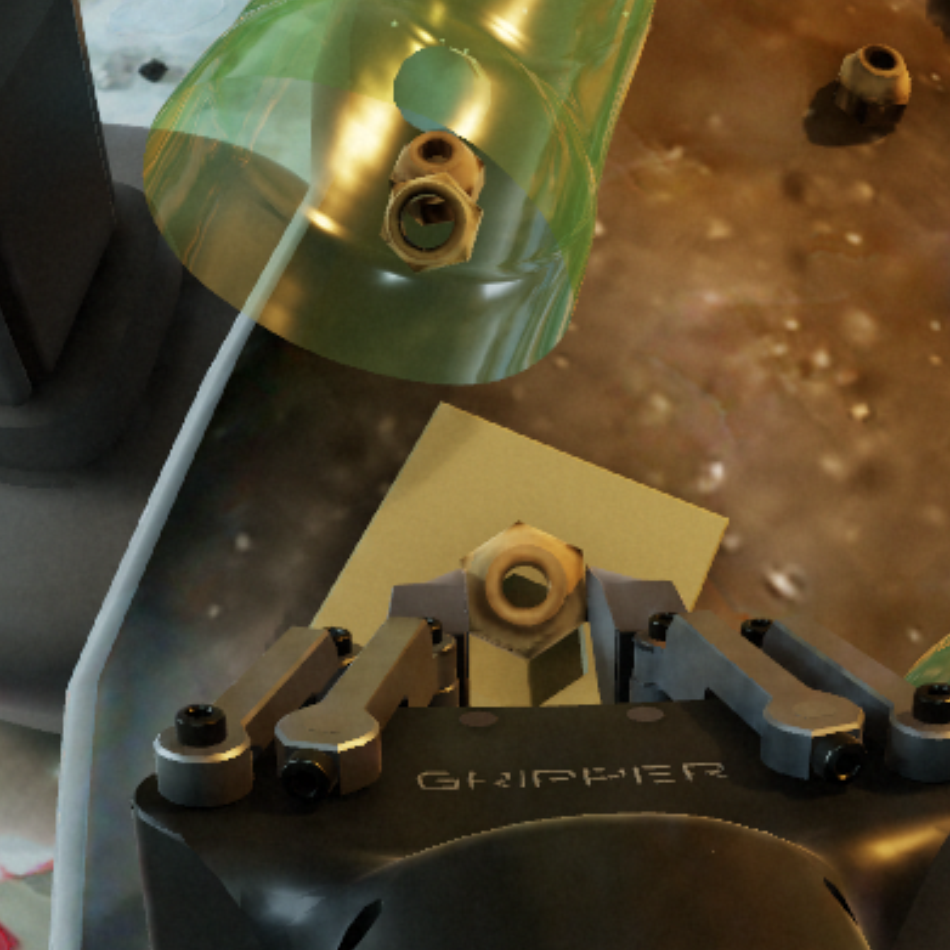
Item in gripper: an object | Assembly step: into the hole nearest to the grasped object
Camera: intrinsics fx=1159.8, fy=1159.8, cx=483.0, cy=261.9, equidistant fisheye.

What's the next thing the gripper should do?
Tilt the object's back end 14° farther from the camera, pivoting on its bottom. Move the object 2 mm closer to the camera. Then guide it straight in.
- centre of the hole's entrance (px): (520, 642)
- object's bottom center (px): (522, 595)
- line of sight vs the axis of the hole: 18°
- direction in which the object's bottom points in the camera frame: [-0.01, 0.39, 0.92]
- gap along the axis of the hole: 24 mm
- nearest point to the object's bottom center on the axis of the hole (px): (523, 606)
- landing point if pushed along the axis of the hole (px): (518, 632)
